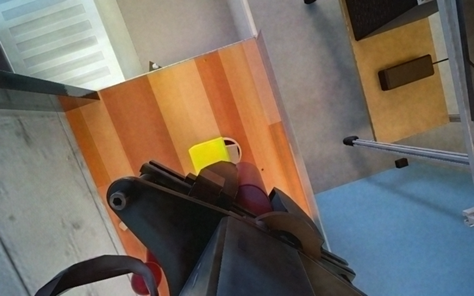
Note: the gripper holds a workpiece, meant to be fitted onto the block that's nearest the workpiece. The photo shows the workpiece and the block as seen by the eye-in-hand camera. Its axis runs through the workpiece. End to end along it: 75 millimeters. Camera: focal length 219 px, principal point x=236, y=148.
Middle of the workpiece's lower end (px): x=244, y=177
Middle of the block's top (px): x=216, y=178
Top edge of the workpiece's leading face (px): x=244, y=161
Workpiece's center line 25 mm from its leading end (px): x=244, y=187
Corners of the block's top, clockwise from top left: x=187, y=149, x=222, y=138, x=244, y=206, x=211, y=217
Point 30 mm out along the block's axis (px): x=214, y=190
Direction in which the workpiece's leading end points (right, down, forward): [0.02, -0.13, 0.99]
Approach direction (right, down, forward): [-0.05, -0.12, 0.99]

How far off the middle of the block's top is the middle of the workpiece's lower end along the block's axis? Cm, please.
Unclear at this size: probably 0.00 to 0.80 cm. A closer look would help.
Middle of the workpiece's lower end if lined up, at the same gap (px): x=216, y=179
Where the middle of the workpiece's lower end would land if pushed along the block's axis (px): x=243, y=176

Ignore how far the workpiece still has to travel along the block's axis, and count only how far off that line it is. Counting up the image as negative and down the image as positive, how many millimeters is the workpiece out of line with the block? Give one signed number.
-1.5 mm

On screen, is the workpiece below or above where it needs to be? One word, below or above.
above

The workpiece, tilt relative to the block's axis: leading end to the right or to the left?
Right

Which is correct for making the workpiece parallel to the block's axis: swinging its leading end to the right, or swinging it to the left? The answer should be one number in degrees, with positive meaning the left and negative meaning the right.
+4

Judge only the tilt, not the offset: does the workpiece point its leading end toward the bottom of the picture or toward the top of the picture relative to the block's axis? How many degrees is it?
1 degree up
